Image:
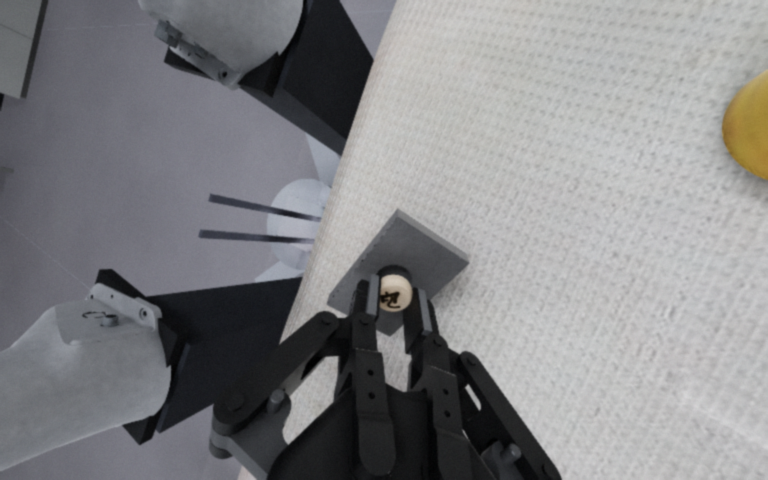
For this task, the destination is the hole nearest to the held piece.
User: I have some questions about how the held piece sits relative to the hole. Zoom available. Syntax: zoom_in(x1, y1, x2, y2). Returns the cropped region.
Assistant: zoom_in(350, 210, 450, 310)
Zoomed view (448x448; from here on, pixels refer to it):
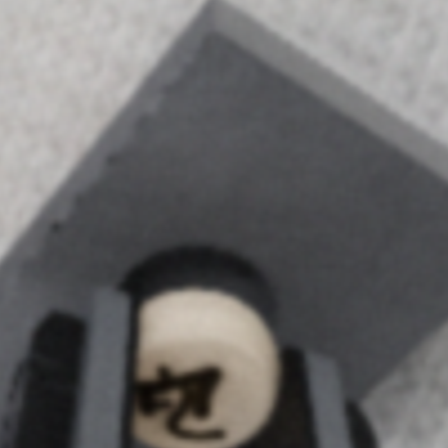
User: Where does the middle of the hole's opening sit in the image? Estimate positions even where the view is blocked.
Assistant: x=196, y=312
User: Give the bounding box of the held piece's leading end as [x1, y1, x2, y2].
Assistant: [113, 285, 271, 407]
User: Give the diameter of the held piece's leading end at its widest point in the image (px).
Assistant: 158 px
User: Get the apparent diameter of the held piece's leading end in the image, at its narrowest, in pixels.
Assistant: 122 px
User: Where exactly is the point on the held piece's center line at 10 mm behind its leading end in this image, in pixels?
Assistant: x=193, y=393
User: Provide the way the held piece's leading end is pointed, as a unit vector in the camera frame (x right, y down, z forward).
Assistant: [0.02, -0.50, 0.86]
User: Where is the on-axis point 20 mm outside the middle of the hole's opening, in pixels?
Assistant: x=194, y=400
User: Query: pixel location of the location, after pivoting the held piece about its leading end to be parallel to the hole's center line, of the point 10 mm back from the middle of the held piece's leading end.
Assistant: x=191, y=394
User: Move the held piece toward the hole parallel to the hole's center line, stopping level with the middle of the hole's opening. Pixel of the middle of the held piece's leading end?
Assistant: x=193, y=299
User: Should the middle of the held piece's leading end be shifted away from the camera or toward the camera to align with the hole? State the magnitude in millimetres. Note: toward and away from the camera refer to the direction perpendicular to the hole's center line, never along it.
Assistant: away, 3 mm
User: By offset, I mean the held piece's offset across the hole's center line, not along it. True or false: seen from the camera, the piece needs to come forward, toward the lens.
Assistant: False
